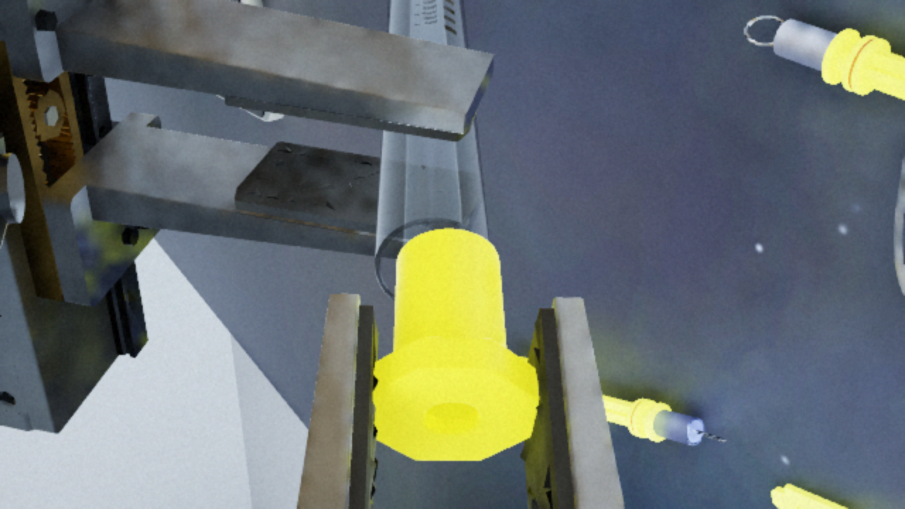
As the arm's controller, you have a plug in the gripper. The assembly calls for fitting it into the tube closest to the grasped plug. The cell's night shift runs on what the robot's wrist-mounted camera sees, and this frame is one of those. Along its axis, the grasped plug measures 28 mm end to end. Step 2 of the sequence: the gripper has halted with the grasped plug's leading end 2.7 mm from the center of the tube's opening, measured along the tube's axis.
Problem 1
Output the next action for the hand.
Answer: Swing the plug's tail end 12° nearer to the camera, pivoting on its leading end. Move the plug 2.3 mm to the left and 3.1 mm further from the camera. Then push it straight in.
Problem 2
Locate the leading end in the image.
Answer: (448, 262)
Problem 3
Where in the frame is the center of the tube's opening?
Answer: (433, 268)
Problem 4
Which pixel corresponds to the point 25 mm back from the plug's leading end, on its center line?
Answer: (451, 397)
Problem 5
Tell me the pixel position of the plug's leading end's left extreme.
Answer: (396, 263)
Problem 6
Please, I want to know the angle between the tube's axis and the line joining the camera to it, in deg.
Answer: 37°
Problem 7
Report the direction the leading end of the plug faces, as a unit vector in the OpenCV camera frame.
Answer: [-0.02, -0.75, 0.66]
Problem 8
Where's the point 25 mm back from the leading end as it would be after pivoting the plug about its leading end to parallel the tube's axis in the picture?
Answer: (453, 371)
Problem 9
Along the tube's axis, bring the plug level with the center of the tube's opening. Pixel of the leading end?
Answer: (447, 252)
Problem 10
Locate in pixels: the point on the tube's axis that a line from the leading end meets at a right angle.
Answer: (433, 278)
